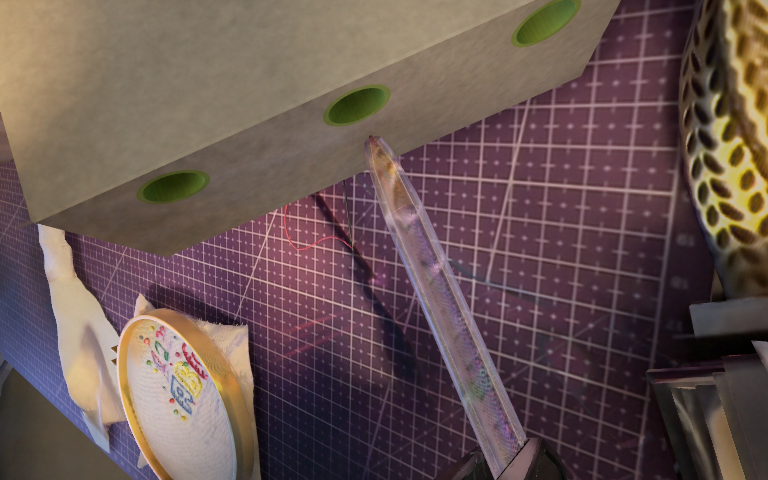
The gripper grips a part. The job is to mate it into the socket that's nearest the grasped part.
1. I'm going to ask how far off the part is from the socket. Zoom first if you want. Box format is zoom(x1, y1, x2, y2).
zoom(250, 40, 480, 270)
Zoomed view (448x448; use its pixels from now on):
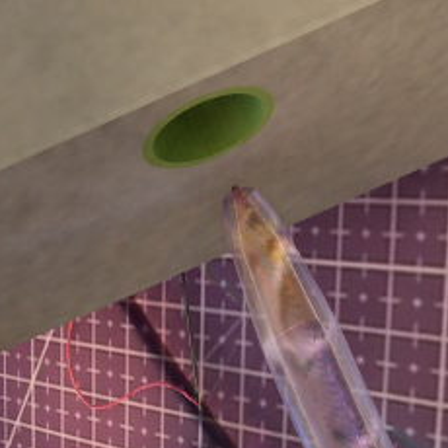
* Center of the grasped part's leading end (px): (234, 186)
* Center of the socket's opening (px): (208, 129)
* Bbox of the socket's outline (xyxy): [153, 93, 264, 162]
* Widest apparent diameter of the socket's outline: 120 px
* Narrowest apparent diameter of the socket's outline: 53 px
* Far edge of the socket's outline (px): (218, 152)
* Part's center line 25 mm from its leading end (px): (328, 402)
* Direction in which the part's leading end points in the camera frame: [-0.38, -0.90, 0.19]
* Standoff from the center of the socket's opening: 0.23 cm
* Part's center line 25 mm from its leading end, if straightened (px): (328, 402)
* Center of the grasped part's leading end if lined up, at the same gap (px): (217, 149)
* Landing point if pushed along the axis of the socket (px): (226, 167)
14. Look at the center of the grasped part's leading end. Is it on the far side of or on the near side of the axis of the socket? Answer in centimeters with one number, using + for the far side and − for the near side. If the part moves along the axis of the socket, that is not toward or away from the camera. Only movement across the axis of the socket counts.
1.00
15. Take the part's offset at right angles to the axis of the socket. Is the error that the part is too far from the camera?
Yes
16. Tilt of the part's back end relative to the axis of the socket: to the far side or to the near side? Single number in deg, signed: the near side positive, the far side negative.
0
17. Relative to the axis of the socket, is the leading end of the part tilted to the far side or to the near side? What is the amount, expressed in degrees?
0 degrees
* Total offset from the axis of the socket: 1.00 cm
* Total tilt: 0 degrees
